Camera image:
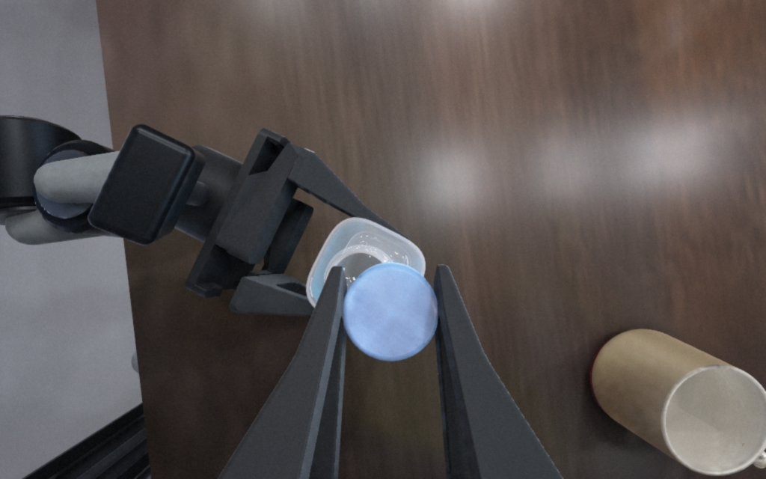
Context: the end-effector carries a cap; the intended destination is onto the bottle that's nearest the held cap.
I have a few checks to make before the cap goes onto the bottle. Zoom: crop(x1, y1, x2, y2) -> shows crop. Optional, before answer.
crop(290, 210, 510, 430)
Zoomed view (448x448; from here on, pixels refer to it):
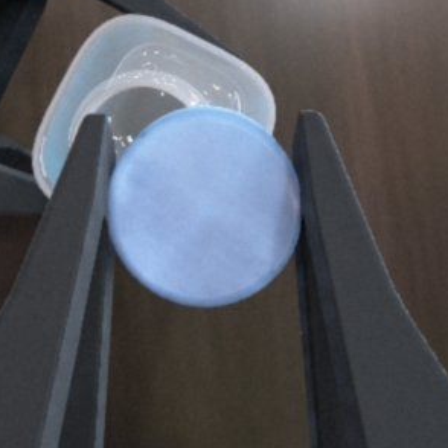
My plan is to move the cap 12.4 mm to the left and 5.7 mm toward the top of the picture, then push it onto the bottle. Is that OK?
Yes. It's already straight, so go ahead.
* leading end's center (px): (204, 194)
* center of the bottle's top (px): (138, 153)
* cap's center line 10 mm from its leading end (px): (204, 203)
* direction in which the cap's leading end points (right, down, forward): [0.03, 0.02, 1.00]
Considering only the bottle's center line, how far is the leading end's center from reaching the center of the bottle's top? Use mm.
Unclear from nearly end-on: probably 3 to 19 mm. A side view would settle it.
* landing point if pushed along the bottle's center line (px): (204, 184)
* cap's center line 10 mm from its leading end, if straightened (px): (205, 203)
